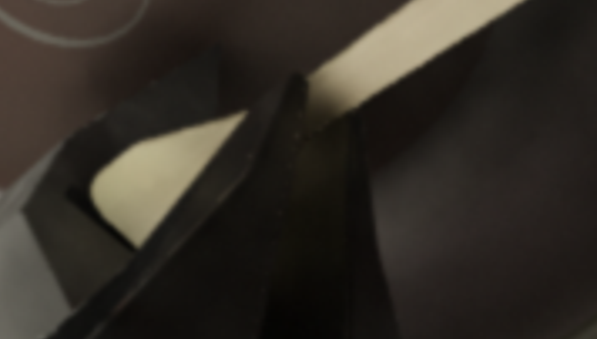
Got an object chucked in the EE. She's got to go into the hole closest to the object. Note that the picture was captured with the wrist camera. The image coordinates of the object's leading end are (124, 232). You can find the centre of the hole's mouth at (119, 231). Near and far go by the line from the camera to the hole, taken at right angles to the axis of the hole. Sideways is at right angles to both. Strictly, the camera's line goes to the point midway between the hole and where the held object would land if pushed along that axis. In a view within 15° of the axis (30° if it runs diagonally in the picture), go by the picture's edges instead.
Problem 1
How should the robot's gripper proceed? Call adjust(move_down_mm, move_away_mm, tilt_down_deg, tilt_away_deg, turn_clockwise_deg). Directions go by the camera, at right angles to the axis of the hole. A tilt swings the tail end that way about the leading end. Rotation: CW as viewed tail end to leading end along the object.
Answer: adjust(-0.7, -0.4, 1, 0, -4)
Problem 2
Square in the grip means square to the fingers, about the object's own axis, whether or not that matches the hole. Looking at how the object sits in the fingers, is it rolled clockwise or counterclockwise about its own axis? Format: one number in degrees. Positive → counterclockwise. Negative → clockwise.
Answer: -12
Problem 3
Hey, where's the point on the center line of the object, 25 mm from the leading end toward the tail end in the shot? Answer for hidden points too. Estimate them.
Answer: (190, 187)
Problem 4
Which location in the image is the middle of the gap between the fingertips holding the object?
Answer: (307, 113)
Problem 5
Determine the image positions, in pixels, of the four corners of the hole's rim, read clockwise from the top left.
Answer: (71, 182), (173, 265), (166, 280), (63, 196)
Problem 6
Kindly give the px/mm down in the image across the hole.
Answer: 4.5
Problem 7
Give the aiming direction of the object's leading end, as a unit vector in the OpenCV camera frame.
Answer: [-0.52, 0.43, 0.74]
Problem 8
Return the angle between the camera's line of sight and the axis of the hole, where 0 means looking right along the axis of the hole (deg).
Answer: 40
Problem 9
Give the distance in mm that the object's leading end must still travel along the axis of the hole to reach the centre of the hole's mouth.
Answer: 0.9 mm
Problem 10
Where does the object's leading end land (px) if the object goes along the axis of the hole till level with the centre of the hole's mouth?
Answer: (122, 233)
